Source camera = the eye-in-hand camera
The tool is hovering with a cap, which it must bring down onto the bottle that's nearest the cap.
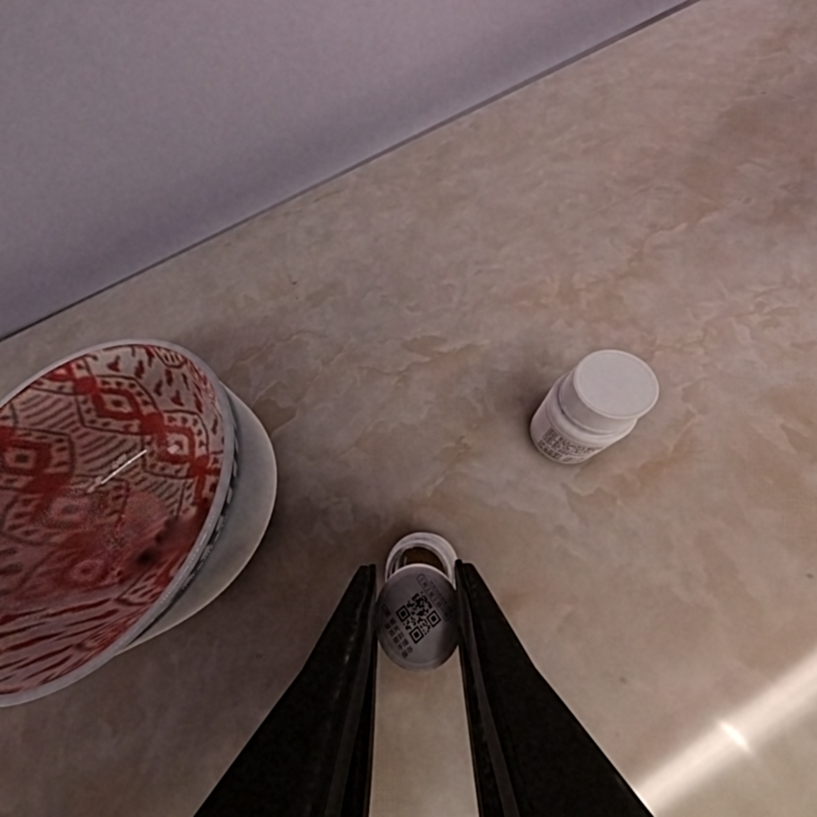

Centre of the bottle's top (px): (417, 577)
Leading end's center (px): (418, 610)
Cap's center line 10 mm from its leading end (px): (418, 615)
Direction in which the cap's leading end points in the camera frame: [0.04, 0.44, 0.90]

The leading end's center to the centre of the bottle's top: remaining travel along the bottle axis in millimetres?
Unclear when looking along the axis: roughly 2 to 15 mm. A side view would help.
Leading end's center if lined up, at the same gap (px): (415, 580)
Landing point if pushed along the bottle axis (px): (421, 605)

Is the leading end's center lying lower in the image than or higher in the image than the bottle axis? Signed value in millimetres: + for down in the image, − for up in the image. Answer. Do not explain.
8

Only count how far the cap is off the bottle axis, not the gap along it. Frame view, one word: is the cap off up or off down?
down

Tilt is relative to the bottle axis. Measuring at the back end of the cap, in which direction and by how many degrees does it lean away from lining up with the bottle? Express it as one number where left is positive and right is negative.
-5°

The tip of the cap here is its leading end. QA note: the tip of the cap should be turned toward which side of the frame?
Right

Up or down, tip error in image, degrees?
Down 4°

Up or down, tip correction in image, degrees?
Up 4°
